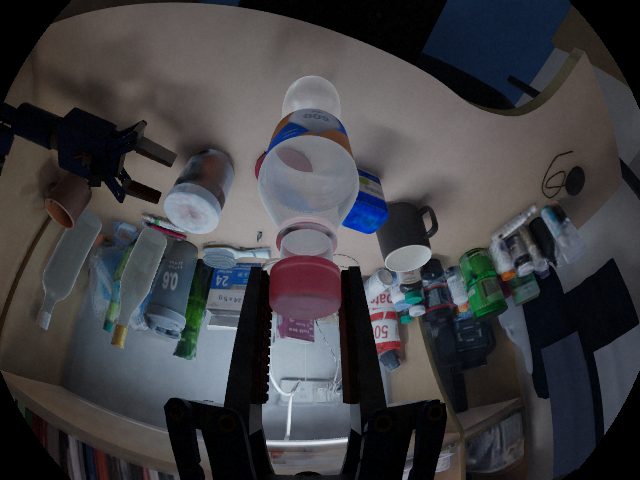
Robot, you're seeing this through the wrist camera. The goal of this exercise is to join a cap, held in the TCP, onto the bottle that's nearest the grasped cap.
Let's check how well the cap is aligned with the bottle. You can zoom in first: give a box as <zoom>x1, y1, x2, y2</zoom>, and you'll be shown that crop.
<zoom>230, 220, 350, 340</zoom>
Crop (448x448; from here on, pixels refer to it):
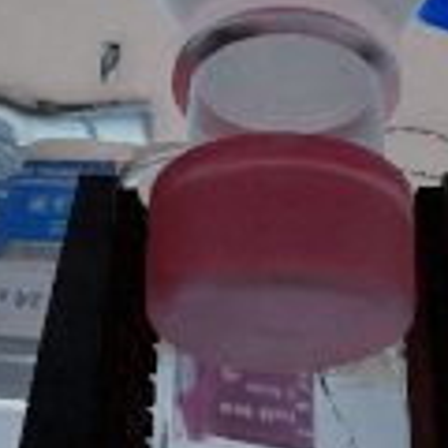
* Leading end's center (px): x=281, y=203
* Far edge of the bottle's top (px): x=283, y=234
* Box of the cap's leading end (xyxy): [149, 129, 413, 260]
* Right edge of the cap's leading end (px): x=412, y=204
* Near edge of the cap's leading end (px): x=283, y=128
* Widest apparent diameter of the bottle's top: 204 px
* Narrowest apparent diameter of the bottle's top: 105 px
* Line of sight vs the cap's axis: 60 degrees
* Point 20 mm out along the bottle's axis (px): x=281, y=332
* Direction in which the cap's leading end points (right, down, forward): [-0.02, -0.79, 0.62]
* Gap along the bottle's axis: 5 mm
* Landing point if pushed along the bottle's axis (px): x=282, y=167
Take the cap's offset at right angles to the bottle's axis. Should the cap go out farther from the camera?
Yes
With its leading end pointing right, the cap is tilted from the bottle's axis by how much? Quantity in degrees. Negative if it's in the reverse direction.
-1
